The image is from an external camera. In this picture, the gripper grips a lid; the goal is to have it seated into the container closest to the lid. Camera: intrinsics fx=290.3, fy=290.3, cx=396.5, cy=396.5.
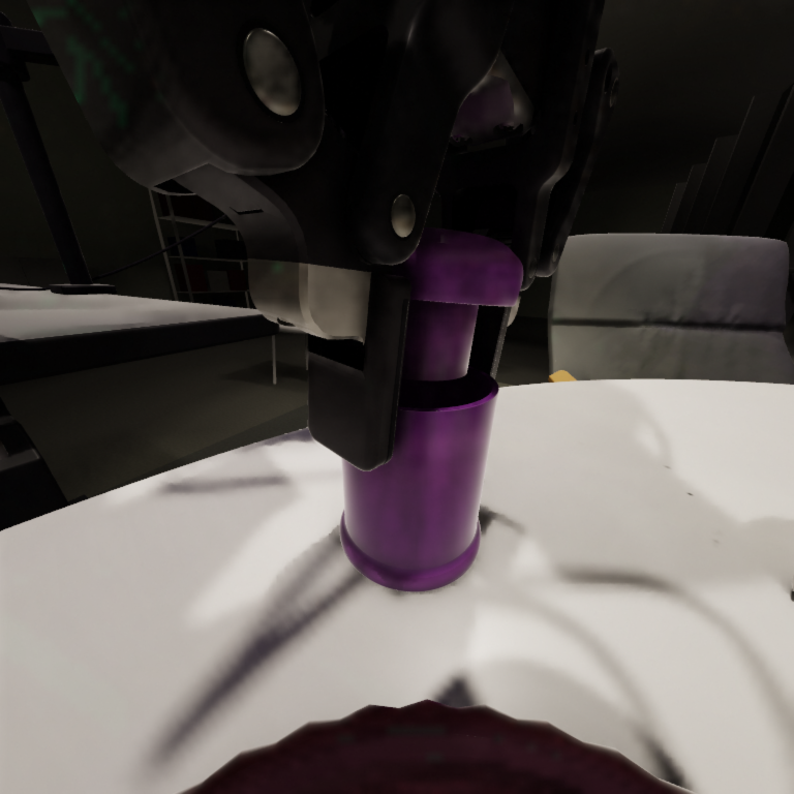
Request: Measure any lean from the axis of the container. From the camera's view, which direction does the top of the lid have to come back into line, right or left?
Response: Left
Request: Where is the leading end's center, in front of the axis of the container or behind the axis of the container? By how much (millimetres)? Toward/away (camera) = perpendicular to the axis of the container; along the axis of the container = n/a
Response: Behind, 2.0 mm
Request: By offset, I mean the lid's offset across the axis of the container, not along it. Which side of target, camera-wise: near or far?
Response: Far.
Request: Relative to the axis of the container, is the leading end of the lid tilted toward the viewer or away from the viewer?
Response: Toward
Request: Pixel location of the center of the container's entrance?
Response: (416, 377)
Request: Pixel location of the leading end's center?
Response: (413, 364)
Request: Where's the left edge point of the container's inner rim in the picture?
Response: (344, 374)
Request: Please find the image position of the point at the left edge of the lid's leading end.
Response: (360, 359)
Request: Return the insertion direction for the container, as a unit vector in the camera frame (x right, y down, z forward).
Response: [-0.02, 0.92, 0.38]
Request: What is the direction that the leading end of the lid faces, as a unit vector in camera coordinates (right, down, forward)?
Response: [-0.08, 0.93, 0.35]
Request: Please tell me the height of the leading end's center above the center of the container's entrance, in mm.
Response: 3.1 mm
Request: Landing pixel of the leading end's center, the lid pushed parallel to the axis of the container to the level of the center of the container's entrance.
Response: (412, 375)
